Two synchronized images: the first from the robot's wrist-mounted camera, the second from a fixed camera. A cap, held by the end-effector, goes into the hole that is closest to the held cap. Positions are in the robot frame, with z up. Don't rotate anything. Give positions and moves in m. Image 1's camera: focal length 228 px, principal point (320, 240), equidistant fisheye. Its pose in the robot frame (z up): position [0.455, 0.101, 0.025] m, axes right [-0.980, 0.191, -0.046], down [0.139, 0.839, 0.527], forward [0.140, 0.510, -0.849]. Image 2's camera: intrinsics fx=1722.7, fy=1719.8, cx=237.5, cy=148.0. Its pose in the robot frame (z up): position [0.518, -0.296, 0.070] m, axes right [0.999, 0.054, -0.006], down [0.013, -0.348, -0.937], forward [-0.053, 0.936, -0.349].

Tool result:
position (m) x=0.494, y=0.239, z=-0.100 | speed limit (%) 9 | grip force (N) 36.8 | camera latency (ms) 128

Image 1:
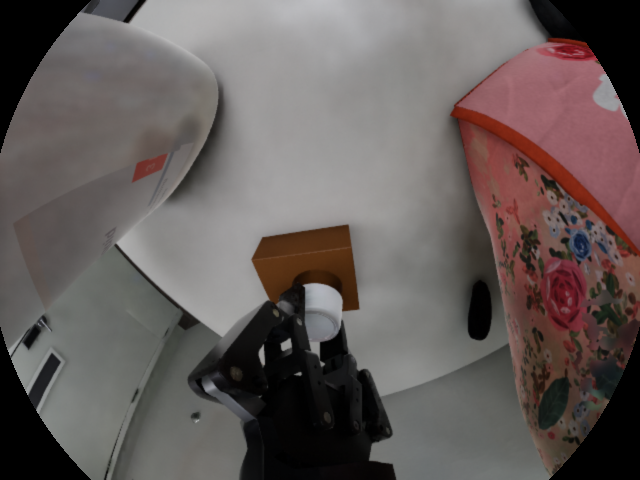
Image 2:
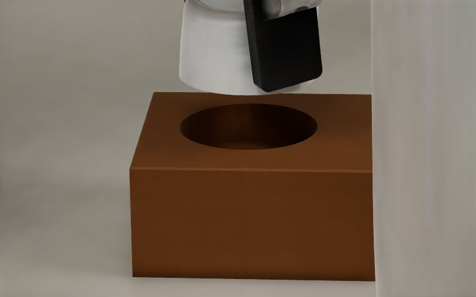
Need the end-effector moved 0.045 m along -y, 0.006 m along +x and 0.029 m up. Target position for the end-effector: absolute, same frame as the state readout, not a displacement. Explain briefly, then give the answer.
Now at x=0.494, y=0.239, z=-0.100
Move by x=0.006, y=-0.045, z=0.029
x: 0.494 + 0.006 = 0.500
y: 0.239 - 0.045 = 0.194
z: -0.100 + 0.029 = -0.071
So: x=0.500, y=0.194, z=-0.071

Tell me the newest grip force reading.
36.8 N
